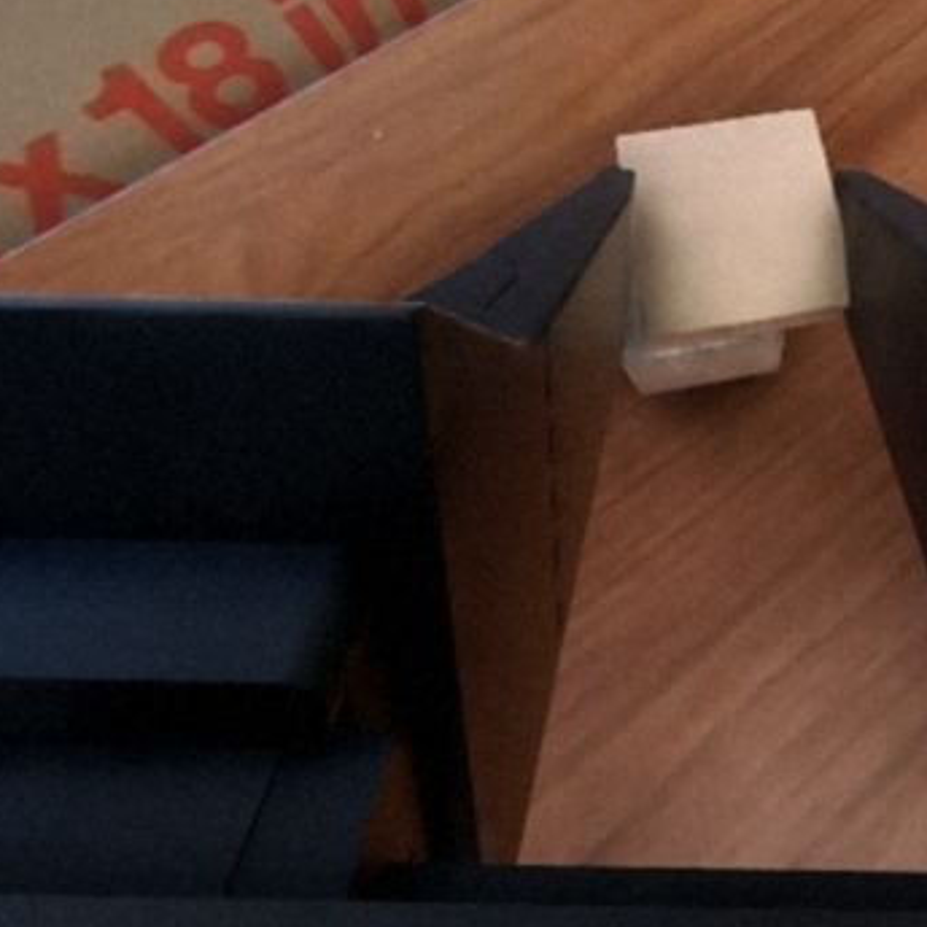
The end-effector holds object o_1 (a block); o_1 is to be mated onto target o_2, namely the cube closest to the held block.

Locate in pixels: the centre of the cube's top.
(690, 268)

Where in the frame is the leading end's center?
(725, 242)

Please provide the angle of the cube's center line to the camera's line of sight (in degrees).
18°

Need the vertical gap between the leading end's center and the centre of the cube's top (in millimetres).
19.3 mm

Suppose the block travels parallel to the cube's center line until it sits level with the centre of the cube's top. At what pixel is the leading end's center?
(725, 280)

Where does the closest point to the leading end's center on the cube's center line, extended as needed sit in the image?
(684, 229)

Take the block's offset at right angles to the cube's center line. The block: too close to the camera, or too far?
Too close

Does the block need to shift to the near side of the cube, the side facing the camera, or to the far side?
far

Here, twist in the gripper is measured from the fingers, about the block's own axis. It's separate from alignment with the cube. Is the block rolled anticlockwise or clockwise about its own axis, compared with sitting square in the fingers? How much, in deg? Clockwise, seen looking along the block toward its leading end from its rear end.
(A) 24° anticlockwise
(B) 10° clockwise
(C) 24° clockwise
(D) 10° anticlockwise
D

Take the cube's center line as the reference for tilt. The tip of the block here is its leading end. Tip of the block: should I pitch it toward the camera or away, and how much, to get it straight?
Toward, 7°

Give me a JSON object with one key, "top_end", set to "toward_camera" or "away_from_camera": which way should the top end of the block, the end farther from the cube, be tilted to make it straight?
{"top_end": "away_from_camera"}

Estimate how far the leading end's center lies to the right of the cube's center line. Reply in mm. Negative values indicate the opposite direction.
+6.1

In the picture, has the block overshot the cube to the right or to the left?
It has overshot to the right.

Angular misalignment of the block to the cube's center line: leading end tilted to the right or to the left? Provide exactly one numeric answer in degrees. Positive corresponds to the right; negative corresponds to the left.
-4
